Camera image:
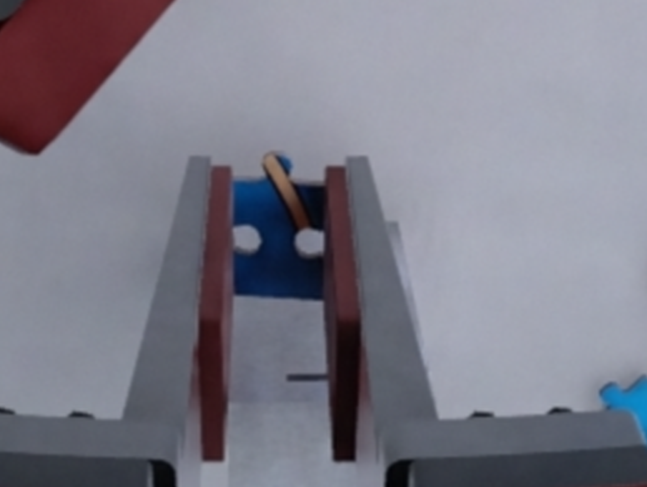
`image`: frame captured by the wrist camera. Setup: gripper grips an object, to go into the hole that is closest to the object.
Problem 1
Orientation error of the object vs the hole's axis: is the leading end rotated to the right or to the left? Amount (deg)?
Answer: Left, 1 deg
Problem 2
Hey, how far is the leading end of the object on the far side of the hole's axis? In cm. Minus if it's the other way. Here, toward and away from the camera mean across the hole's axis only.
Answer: 0.80
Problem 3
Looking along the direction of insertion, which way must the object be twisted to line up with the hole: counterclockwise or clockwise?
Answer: counterclockwise
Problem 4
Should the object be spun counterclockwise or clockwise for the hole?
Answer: Counterclockwise
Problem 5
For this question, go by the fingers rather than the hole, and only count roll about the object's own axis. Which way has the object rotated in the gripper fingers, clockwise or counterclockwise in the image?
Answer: Clockwise
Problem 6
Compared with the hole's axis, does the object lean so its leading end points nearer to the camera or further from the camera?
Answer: Further
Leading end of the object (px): (278, 296)
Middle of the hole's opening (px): (338, 376)
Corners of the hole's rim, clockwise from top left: (286, 373), (389, 371), (391, 379), (286, 381)
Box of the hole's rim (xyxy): [286, 371, 391, 381]
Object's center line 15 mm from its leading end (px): (277, 211)
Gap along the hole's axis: 0.98 cm
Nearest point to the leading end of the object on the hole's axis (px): (339, 322)
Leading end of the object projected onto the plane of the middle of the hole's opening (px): (278, 349)
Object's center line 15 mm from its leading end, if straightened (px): (276, 209)
